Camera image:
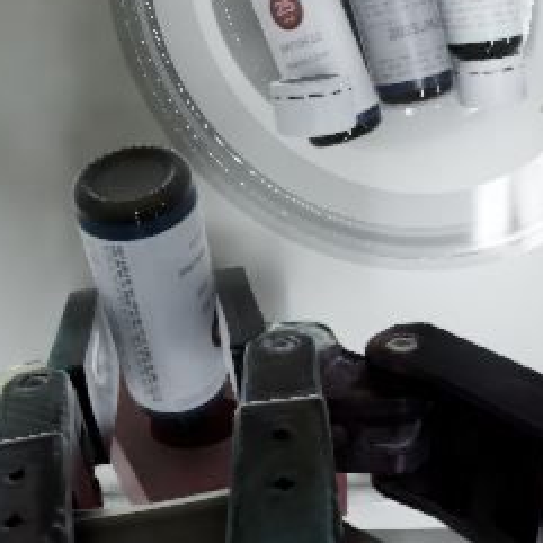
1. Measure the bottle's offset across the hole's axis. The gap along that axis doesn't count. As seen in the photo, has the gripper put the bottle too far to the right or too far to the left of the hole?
It has put it too far to the left.
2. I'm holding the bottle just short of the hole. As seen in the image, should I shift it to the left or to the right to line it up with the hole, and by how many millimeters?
To the right, 2.6 mm
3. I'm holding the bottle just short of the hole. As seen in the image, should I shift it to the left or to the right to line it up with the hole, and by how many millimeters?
To the right, 2.6 mm
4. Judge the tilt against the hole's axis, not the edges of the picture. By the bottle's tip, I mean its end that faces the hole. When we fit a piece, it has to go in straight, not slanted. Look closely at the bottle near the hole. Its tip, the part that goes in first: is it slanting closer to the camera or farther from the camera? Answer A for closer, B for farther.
B
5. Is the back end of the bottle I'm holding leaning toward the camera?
Yes.
